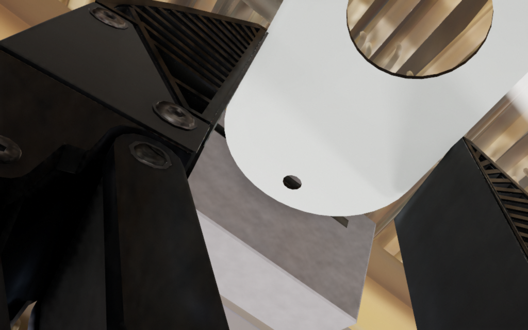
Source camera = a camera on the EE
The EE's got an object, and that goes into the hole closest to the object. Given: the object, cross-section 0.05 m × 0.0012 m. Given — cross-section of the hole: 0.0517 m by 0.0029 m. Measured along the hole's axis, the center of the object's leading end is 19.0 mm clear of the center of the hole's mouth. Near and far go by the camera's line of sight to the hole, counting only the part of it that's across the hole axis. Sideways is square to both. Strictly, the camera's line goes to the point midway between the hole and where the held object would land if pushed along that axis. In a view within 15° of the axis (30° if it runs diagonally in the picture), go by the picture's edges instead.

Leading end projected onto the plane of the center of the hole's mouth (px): (241, 226)

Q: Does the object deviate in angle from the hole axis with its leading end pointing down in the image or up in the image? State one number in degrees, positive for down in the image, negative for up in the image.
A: +12

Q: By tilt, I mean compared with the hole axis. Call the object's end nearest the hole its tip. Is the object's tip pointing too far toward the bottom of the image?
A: Yes

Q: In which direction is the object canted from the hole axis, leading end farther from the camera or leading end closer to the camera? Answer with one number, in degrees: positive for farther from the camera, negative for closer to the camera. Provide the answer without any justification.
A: +2
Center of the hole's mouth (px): (276, 171)
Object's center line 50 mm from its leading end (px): (377, 69)
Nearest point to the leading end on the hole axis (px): (311, 143)
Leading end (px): (278, 199)

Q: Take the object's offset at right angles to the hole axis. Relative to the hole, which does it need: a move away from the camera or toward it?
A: away

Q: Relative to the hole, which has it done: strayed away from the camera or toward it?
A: toward
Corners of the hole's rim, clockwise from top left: (215, 122), (335, 211), (334, 217), (212, 128)
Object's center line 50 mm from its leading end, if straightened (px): (411, 101)
